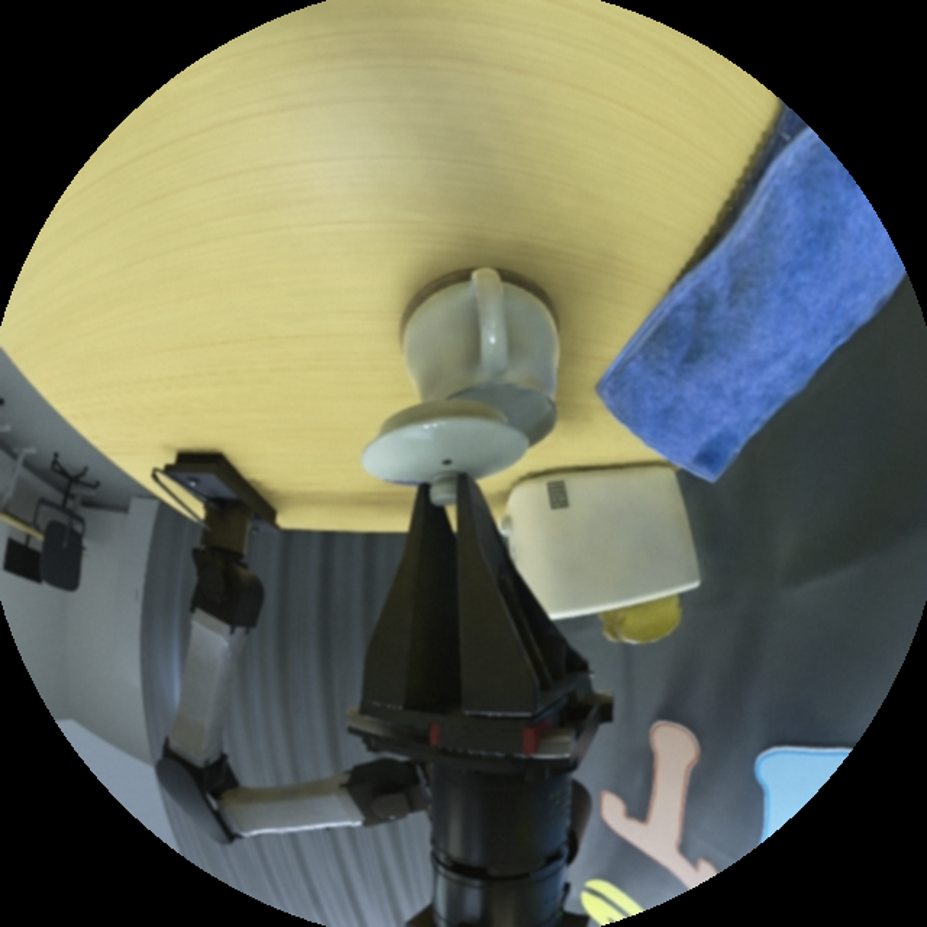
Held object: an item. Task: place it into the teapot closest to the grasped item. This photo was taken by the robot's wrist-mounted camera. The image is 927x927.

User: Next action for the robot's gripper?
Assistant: Tilt the item's rear end 2° to the left and 7° toward the viewer, pivoting on its leading end. Shift the item 21.1 mm to the right and 20.4 mm away from the viewer. Then guide it straight in.

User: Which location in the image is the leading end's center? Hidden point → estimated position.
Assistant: [442, 432]

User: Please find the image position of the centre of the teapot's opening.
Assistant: [492, 427]

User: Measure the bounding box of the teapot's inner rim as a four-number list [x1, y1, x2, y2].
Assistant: [429, 387, 553, 456]

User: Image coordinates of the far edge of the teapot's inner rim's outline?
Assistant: [491, 456]

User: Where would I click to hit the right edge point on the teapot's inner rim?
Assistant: [553, 422]

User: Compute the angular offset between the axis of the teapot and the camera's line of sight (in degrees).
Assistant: 58°

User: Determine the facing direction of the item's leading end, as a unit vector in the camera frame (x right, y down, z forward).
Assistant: [-0.12, -0.93, 0.35]

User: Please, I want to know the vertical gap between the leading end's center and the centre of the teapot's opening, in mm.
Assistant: 13.3 mm

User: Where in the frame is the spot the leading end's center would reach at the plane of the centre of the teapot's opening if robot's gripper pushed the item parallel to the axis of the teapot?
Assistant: [441, 405]

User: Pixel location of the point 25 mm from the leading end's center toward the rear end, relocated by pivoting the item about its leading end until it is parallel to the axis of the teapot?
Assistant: [445, 491]

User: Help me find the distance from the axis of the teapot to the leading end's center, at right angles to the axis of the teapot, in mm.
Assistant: 29.4 mm
